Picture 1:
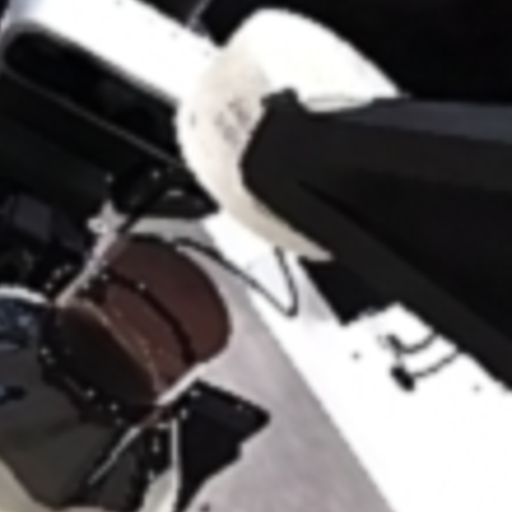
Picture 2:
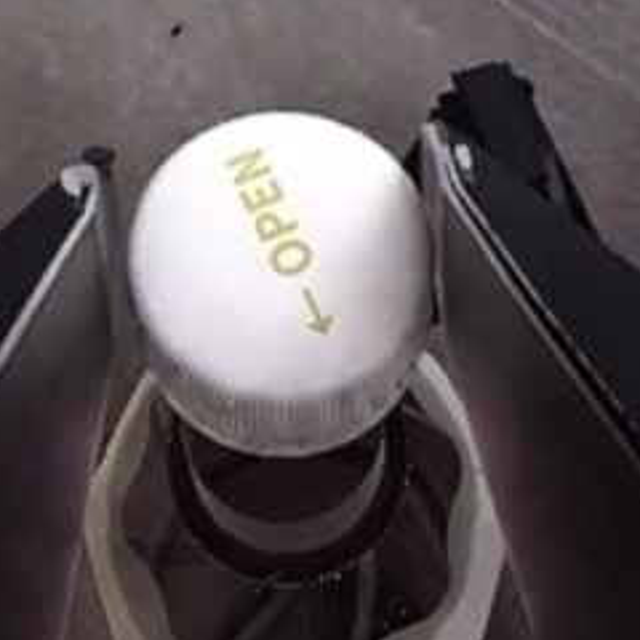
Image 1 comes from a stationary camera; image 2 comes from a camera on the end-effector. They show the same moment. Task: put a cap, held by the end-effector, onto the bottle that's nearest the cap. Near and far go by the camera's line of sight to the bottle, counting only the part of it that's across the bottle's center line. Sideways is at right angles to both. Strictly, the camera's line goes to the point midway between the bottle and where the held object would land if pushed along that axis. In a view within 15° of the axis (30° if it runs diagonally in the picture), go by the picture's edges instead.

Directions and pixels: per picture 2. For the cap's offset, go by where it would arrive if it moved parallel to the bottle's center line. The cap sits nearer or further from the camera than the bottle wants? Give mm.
Further, 1.9 mm.
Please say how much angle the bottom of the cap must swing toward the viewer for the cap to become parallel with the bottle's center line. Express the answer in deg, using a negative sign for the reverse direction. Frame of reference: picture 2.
0
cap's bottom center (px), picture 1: x=265, y=173
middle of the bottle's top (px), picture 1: x=168, y=294
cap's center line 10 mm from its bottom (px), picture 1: x=316, y=120
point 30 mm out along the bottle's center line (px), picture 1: x=300, y=162
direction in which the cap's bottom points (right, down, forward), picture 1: [-0.48, 0.54, 0.69]
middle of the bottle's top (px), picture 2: x=282, y=409
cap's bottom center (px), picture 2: x=283, y=307
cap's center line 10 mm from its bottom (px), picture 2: x=280, y=264
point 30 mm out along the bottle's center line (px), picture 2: x=267, y=307
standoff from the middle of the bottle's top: 25.0 mm
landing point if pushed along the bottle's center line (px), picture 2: x=294, y=391
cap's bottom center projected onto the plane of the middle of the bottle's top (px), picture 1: x=160, y=281
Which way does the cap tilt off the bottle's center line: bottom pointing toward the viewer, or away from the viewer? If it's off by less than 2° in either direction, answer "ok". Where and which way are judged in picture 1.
ok
